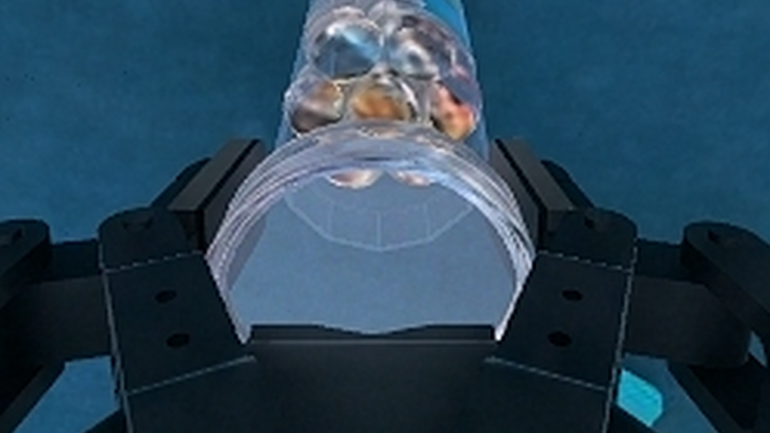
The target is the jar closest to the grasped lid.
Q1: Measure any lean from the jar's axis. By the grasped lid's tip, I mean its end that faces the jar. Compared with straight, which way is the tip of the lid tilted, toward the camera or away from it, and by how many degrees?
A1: Away from the camera, 8°
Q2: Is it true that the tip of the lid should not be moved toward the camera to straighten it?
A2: No
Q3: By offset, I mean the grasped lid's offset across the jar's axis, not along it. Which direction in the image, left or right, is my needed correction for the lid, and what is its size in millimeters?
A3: Right, 2 mm
